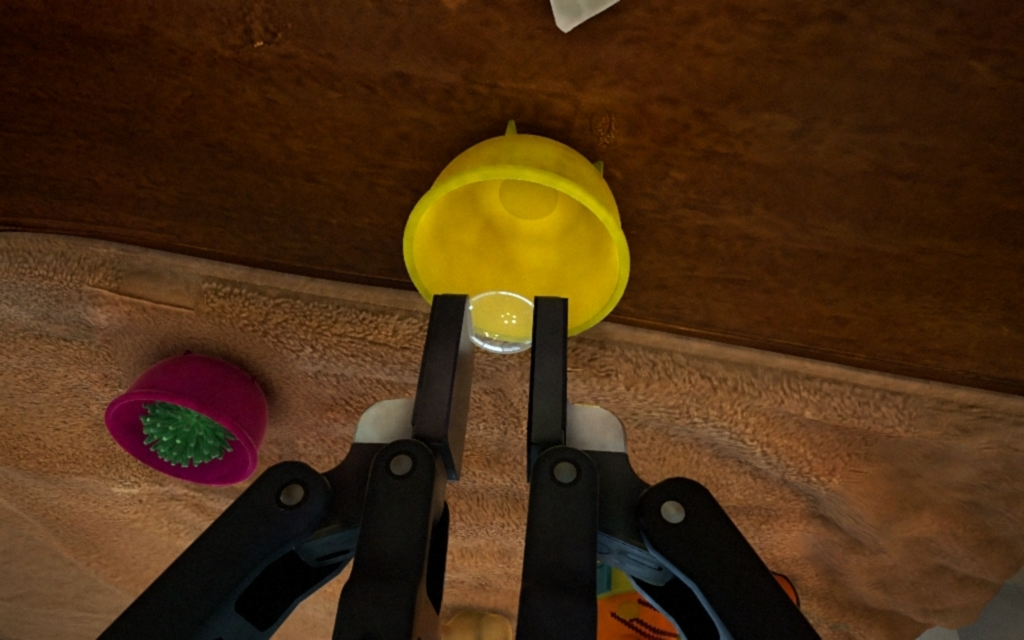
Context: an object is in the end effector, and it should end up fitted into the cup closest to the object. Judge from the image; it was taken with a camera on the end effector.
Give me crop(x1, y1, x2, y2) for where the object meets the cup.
crop(260, 20, 710, 470)
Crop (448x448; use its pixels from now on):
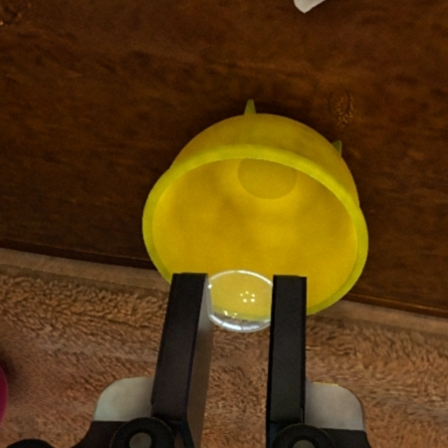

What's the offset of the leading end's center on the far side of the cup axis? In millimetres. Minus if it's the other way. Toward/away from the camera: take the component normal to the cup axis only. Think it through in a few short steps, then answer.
Leading end at (242, 291), cup at (252, 247)
Gap along the axis ≈ 21.5 mm
Pushed straight in, it lands at (253, 232)
Its miss has a component of 14.0 px closer to the camera
Scale that way ≈ 2.86 px/mm
Offset = 14.0 / 2.86 = 4.9 mm
Answer: -4.9

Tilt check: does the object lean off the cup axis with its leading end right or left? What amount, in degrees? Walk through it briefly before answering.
Leading end at (242, 291)
10 mm back along its center line: (238, 325)
If it were straight, that would be at (235, 323)
The difference has a component of 3.4 px right
At about 4.44 px/mm, that's 3.4 / 4.44 = 0.8 mm
Its tail end leans asin(0.8 / 10) = 5° that way, so its leading end points left
Answer: left, 5°

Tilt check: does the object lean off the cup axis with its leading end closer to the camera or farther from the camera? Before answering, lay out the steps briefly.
If it were straight, the object would be seen about 46° from end-on
It's seen about 50° from end-on
Its tail end leans 50 - 46 = 4° farther from the camera, so its leading end points closer to the camera
Answer: closer

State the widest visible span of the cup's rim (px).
209 px

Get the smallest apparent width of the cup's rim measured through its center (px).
154 px

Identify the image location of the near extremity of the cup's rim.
(269, 161)

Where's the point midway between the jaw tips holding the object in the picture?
(242, 301)

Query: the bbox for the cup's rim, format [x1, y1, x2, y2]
[151, 158, 357, 316]

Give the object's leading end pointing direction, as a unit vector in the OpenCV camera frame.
[0.06, -0.77, 0.64]
